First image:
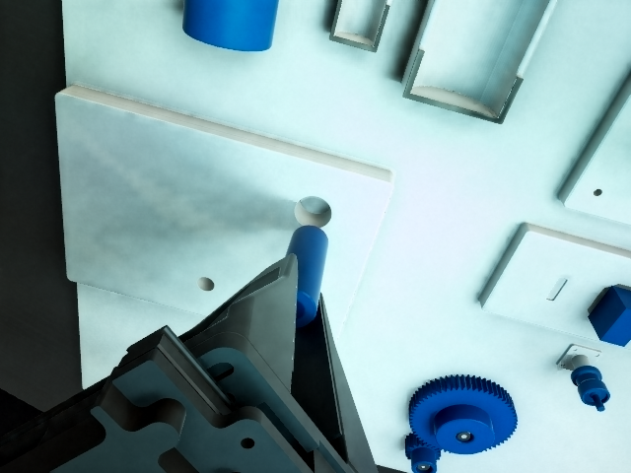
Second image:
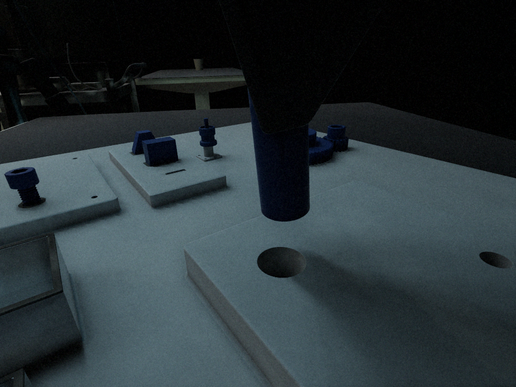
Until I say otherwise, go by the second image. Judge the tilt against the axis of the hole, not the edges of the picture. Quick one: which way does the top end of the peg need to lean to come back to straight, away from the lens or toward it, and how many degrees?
Away from the lens, 4°
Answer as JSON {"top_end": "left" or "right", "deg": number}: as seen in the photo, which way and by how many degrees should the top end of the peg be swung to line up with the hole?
{"top_end": "right", "deg": 4}
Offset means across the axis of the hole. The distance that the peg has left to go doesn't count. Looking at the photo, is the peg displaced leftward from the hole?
No
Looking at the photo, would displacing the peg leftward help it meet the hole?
Yes
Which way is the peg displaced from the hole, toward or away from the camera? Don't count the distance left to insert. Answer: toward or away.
away
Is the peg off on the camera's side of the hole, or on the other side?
the other side
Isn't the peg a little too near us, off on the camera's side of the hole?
No
